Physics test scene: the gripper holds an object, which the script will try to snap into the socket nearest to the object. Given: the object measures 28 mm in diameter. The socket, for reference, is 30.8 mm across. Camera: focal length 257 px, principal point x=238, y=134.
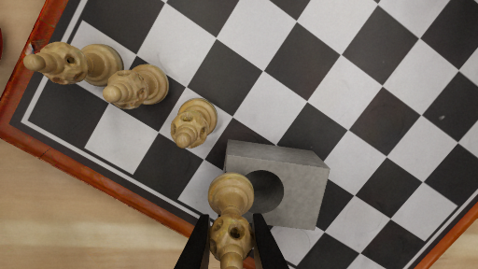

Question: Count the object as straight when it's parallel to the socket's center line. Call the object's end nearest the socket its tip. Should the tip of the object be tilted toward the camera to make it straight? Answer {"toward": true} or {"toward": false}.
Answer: {"toward": false}

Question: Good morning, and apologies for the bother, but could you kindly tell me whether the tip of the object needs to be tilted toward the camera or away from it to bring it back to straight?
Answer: Away

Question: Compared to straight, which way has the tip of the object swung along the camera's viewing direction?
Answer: Toward the camera

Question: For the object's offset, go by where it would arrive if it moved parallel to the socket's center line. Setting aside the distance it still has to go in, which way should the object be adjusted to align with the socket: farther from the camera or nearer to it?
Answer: Farther

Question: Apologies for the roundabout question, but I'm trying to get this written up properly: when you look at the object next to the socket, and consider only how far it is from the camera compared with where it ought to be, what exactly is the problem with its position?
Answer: It's too close to the camera

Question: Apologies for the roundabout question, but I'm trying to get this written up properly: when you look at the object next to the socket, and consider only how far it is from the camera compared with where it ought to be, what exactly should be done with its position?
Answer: Move it farther from the camera

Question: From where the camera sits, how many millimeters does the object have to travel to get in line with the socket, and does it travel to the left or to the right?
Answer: 18 mm, to the right

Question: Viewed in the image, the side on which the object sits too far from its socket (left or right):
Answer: Left

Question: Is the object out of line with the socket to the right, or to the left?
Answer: left
